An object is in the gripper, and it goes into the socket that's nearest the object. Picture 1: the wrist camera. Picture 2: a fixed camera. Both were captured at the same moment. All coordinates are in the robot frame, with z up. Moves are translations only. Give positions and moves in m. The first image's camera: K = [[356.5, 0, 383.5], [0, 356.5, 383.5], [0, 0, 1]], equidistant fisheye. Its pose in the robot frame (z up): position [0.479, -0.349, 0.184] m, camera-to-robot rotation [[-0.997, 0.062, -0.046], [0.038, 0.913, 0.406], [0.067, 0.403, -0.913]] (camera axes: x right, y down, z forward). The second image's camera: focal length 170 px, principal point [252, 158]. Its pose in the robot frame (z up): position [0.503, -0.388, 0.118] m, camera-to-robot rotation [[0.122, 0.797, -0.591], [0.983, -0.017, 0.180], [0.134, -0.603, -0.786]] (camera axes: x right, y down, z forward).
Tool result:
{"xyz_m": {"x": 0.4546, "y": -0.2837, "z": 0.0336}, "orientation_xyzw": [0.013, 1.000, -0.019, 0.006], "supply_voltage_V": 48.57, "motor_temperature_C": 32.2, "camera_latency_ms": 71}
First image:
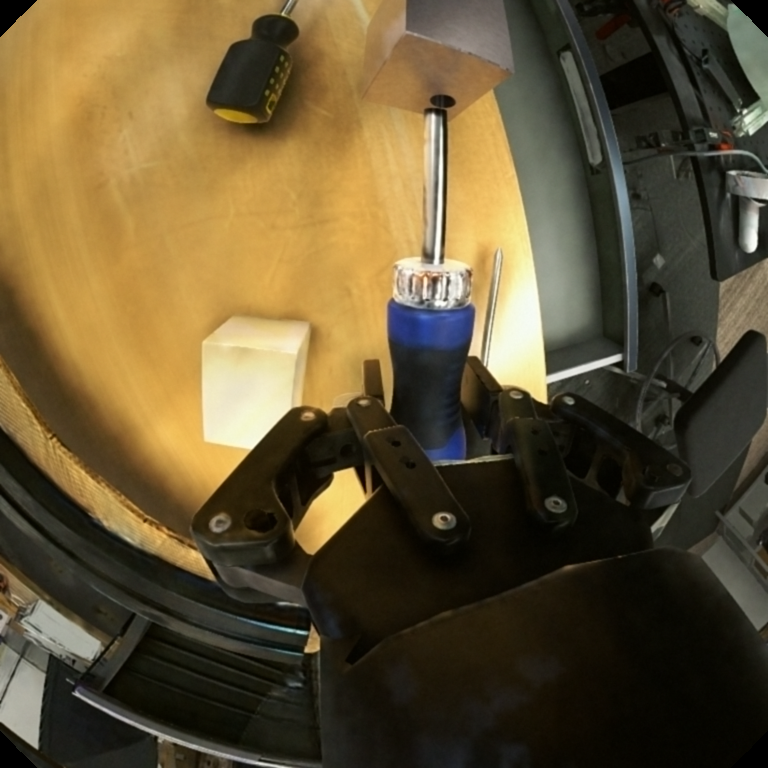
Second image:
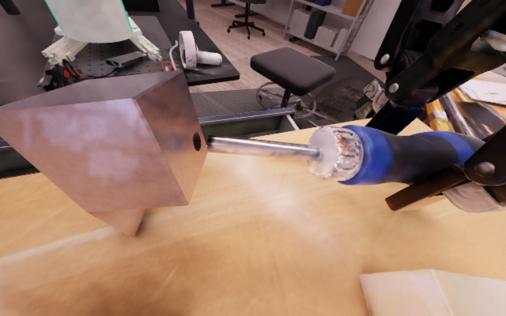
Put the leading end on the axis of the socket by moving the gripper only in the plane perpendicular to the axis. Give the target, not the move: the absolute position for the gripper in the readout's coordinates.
{"x": 0.4517, "y": -0.2831, "z": 0.0322}

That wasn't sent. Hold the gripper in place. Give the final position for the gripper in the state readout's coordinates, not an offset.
{"x": 0.4546, "y": -0.2837, "z": 0.0336}
